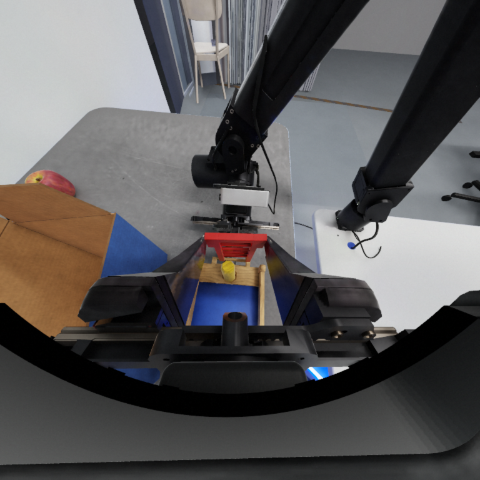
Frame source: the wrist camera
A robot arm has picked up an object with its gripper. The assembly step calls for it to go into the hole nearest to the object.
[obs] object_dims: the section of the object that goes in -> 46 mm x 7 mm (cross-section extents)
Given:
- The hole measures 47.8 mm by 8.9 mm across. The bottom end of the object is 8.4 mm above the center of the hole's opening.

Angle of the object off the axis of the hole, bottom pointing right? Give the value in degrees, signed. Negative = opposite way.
0
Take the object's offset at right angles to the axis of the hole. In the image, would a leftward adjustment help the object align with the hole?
Yes
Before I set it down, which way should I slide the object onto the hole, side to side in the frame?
Left
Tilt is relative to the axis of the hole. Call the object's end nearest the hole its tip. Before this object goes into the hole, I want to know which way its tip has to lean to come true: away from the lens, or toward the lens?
Toward the lens
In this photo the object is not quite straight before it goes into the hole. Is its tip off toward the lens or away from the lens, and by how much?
Away from the lens, 5°
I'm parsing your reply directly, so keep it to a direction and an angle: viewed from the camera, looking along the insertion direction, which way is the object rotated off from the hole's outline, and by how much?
counterclockwise 4°
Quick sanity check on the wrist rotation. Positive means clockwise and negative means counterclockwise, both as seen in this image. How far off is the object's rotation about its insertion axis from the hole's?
-4°
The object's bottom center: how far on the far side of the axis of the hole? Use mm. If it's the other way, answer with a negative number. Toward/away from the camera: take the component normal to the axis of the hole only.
+1
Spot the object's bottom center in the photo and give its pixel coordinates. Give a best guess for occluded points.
(234, 260)
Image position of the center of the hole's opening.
(230, 262)
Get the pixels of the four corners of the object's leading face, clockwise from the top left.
(221, 258), (248, 258), (248, 261), (220, 261)
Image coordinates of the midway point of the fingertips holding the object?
(235, 241)
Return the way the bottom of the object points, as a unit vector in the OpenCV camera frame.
[-0.04, 0.34, 0.94]
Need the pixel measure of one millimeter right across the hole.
0.6
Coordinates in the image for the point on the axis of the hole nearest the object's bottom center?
(230, 260)
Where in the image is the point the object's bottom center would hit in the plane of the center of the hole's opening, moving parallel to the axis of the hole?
(235, 261)
